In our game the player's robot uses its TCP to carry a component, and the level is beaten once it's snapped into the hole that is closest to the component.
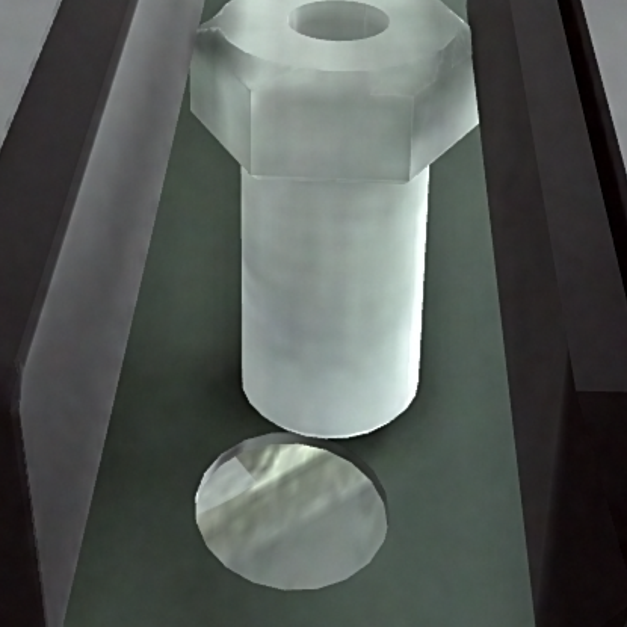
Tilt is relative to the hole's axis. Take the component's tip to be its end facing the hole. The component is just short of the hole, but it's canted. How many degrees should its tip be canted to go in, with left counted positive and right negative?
+5°
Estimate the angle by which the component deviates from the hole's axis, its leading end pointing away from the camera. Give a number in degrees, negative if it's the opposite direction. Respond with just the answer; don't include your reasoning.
-7
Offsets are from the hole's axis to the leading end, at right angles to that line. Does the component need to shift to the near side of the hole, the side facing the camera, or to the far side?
near
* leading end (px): (329, 386)
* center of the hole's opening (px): (293, 507)
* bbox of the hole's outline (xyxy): [195, 433, 388, 590]
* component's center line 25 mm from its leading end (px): (338, 20)
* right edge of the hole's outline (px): (389, 520)
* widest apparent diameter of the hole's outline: 194 px
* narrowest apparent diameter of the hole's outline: 156 px
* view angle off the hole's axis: 40°
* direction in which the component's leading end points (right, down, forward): [-0.03, 0.92, 0.38]
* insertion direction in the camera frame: [-0.12, 0.86, 0.49]
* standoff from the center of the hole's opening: 2.0 mm
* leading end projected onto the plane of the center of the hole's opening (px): (326, 408)
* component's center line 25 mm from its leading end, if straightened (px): (375, 49)
